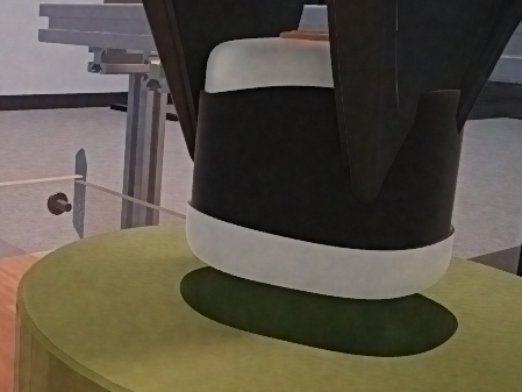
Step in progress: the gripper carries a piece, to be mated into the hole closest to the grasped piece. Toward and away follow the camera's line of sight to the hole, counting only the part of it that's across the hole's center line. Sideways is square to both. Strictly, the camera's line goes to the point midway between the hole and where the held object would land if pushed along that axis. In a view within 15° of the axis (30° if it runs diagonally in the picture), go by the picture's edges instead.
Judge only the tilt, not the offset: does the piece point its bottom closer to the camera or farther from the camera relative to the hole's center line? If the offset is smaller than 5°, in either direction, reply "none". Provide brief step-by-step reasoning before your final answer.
If it were straight, the piece would be seen about 74° from end-on
It's seen about 74° from end-on
Its top leans 74 - 74 = 0°
So: none
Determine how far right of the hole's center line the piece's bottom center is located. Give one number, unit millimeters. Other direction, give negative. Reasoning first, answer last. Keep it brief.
Bottom at (309, 260), hole at (311, 300)
Gap along the axis ≈ 4.6 mm
Pushed straight in, it lands at (306, 291)
Its miss has a component of 6.4 px left
Scale that way ≈ 7.49 px/mm
Offset = 6.4 / 7.49 = 0.9 mm
So: -0.9
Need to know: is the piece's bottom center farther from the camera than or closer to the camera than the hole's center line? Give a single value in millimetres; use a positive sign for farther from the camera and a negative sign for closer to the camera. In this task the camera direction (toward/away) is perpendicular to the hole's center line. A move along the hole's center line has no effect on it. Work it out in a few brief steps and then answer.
Bottom at (309, 260), hole at (311, 300)
Gap along the axis ≈ 4.6 mm
Pushed straight in, it lands at (306, 291)
Its miss has a component of 8.1 px farther from the camera
Scale that way ≈ 2.26 px/mm
Offset = 8.1 / 2.26 = 3.6 mm
So: 3.6
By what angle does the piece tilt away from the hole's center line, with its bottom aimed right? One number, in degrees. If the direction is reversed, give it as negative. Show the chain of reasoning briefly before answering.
Bottom at (309, 260)
20 mm back along its center line: (323, 122)
If it were straight, that would be at (323, 122)
The difference has a component of 0.1 px right
At about 7.66 px/mm, that's 0.1 / 7.66 = 0.0 mm
Its top leans asin(0.0 / 20) = 0° that way
So: 0
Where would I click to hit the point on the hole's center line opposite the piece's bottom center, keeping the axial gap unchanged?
(315, 268)
